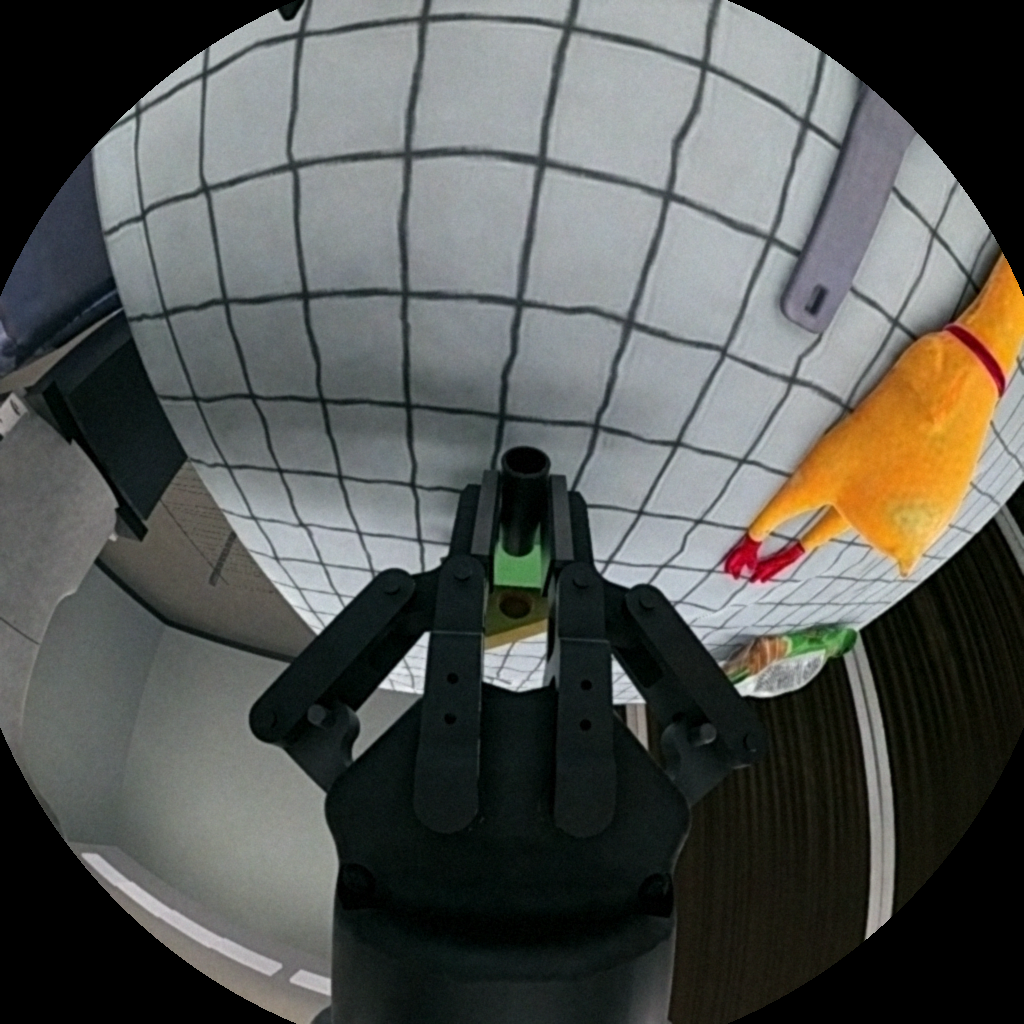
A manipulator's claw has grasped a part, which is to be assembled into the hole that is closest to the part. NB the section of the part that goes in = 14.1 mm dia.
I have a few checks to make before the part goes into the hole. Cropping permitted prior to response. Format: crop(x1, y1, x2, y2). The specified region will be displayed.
crop(390, 460, 620, 690)
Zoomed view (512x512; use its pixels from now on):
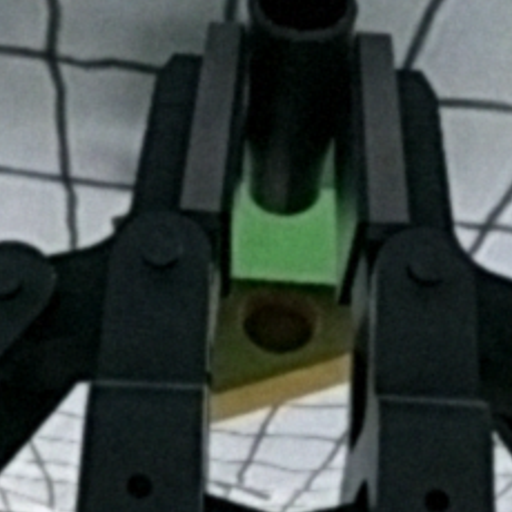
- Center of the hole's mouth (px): (279, 318)
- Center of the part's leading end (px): (283, 186)
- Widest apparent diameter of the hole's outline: 77 px
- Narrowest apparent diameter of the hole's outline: 68 px
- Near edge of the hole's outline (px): (274, 353)
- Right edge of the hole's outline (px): (317, 323)
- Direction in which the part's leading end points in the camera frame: [-0.05, 0.67, 0.74]
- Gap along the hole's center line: 45 mm
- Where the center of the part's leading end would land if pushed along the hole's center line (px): (269, 301)

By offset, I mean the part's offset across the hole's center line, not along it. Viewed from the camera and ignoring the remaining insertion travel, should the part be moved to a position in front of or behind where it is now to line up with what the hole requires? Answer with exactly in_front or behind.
in_front

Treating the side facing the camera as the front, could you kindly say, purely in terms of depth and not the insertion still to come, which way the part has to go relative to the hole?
Toward the front

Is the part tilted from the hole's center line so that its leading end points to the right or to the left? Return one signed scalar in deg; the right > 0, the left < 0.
1

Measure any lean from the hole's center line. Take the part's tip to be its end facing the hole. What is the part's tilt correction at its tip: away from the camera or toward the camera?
The tip needs 2° away from the camera.

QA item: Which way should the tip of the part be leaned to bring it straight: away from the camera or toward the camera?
The tip should be leaned 2° away from the camera.
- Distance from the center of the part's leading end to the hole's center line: 5 mm
